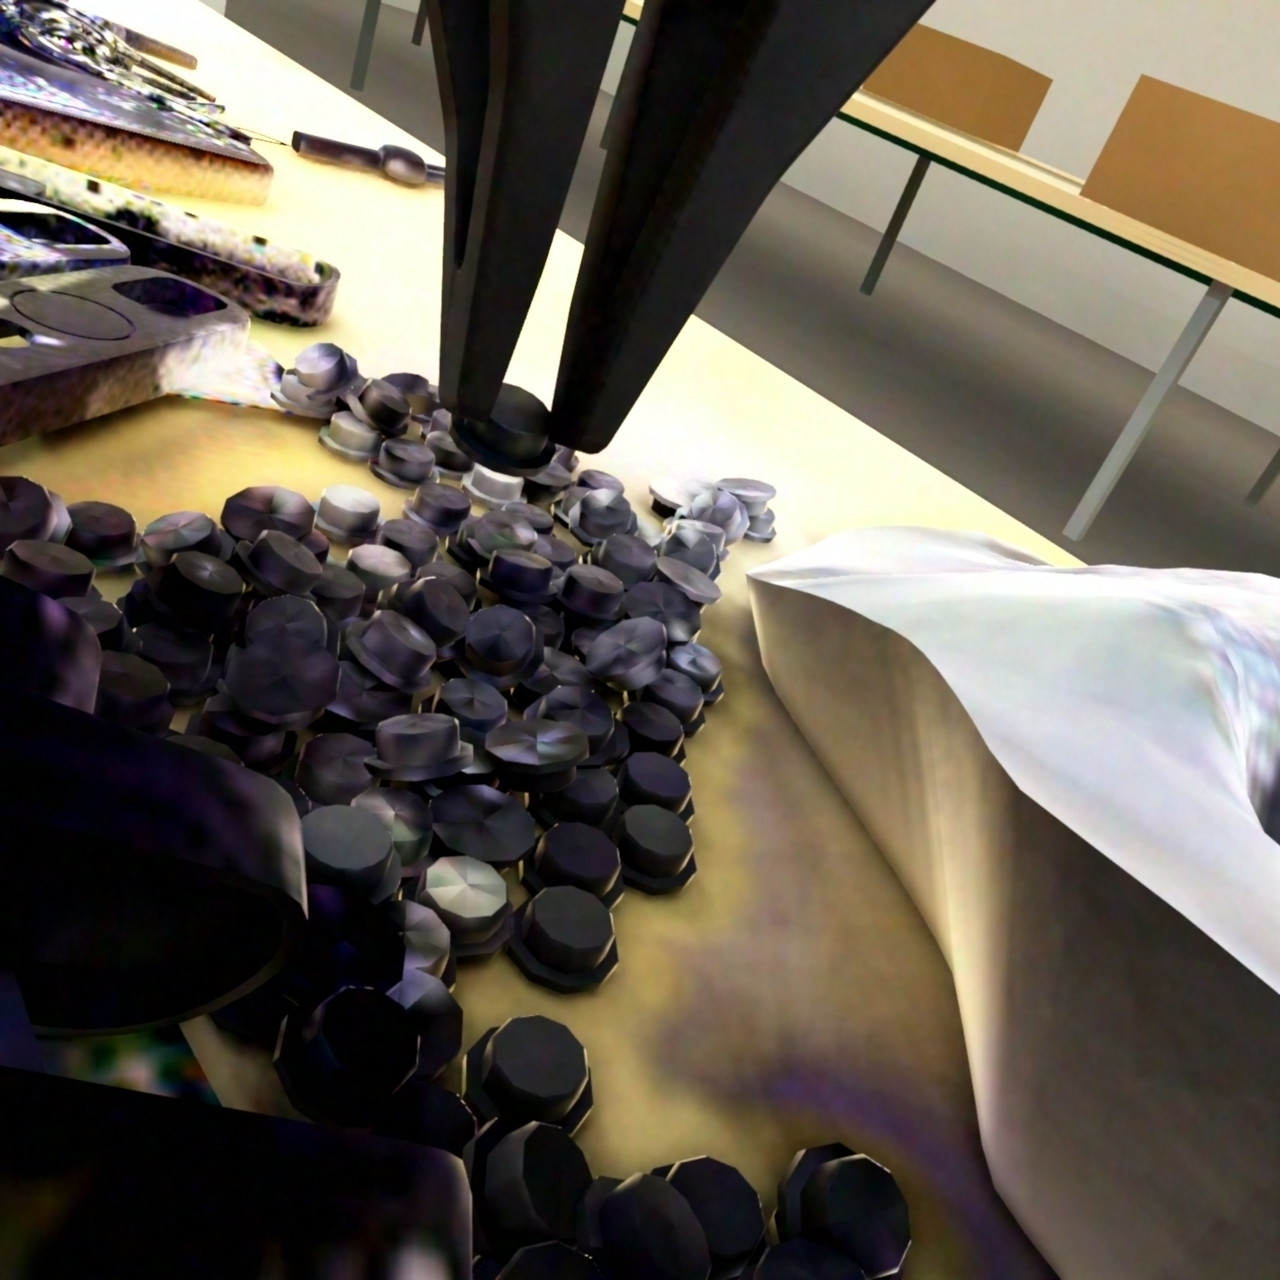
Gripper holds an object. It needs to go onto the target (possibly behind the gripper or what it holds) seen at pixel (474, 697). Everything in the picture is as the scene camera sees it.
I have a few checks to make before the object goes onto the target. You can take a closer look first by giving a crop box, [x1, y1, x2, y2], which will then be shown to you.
[170, 330, 740, 900]
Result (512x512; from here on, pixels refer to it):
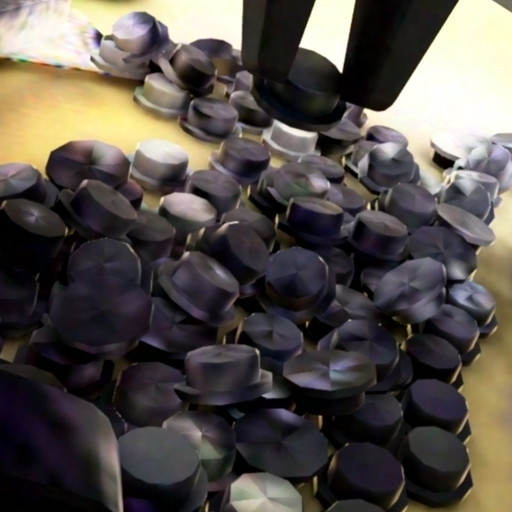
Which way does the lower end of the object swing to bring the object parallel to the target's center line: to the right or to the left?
right
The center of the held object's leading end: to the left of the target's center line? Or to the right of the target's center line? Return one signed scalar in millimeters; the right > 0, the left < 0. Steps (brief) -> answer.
Lower end at (296, 98), target at (273, 329)
Gap along the axis ≈ 35.2 mm
Pushed straight on, it lands at (232, 310)
Its miss has a component of 44.6 px to the left
Scale that way ≈ 6.8 px/mm
Offset = 44.6 / 6.8 = 6.6 mm
=> -6.6
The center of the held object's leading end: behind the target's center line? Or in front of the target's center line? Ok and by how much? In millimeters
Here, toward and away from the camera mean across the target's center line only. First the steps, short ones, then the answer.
Lower end at (296, 98), target at (273, 329)
Gap along the axis ≈ 35.2 mm
Pushed straight on, it lands at (232, 310)
Its miss has a component of 6.6 px away from the viewer
Scale that way ≈ 3.81 px/mm
Offset = 6.6 / 3.81 = 1.7 mm
=> behind, 1.7 mm
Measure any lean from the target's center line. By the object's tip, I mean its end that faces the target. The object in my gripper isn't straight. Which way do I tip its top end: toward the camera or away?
Away from the camera.
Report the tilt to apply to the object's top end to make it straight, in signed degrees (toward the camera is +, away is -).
-12°
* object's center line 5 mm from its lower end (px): (309, 69)
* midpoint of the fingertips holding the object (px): (311, 94)
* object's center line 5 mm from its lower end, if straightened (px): (307, 64)
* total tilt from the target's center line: 13°
